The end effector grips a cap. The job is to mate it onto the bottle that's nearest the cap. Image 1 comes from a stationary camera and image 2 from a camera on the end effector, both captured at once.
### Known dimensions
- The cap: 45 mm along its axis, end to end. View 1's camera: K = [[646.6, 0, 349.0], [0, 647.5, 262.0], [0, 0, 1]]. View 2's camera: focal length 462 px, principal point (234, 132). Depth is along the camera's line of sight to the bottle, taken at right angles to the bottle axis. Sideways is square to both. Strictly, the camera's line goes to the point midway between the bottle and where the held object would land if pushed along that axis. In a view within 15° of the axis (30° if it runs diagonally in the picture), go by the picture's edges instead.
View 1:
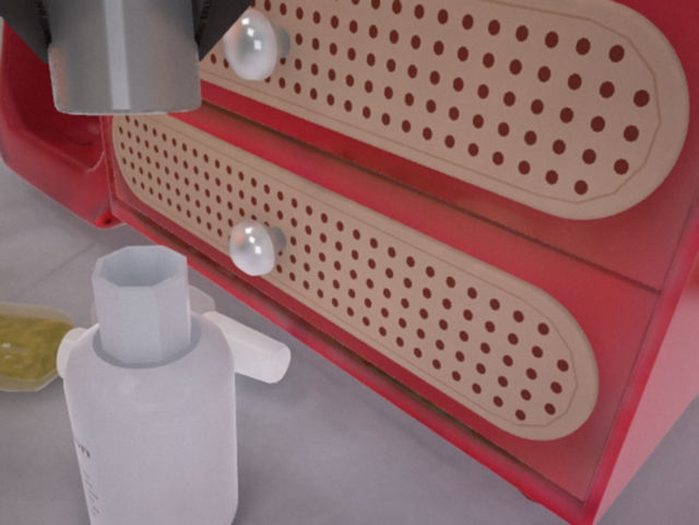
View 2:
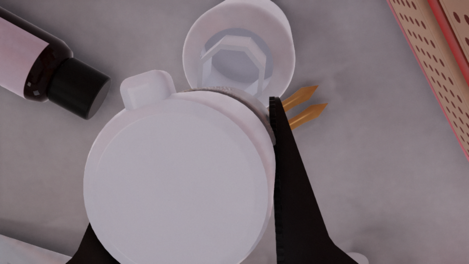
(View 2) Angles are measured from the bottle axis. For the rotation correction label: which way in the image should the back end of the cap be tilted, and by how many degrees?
Right, 5°

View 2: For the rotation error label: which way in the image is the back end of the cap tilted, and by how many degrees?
Left, 5°

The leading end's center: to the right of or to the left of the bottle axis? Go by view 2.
right

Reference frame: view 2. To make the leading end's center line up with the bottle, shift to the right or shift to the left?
left

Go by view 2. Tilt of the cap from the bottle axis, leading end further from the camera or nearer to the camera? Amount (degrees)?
12 degrees further

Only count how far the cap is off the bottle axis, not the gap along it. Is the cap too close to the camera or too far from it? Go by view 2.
Too far

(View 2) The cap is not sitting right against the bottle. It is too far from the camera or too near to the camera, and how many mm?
Too far from the camera, by 5.2 mm.

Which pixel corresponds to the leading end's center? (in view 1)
(131, 110)

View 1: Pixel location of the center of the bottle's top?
(140, 266)

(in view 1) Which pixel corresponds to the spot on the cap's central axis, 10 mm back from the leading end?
(125, 51)

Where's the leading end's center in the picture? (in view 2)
(221, 144)

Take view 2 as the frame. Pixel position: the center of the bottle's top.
(230, 78)

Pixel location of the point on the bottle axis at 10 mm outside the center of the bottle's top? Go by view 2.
(226, 86)

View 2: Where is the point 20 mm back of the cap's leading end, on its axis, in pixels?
(206, 159)

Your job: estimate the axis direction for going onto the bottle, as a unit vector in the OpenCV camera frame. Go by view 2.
[0.09, -0.33, 0.94]

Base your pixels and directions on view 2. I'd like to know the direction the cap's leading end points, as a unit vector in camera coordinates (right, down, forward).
[0.10, -0.11, 0.99]

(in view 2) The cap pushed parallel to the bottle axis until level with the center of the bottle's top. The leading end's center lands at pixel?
(236, 99)

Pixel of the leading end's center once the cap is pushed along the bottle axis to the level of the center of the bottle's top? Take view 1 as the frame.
(148, 281)

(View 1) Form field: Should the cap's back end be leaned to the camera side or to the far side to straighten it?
The back end should be leaned 13° to the camera side.

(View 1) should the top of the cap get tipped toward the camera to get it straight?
yes
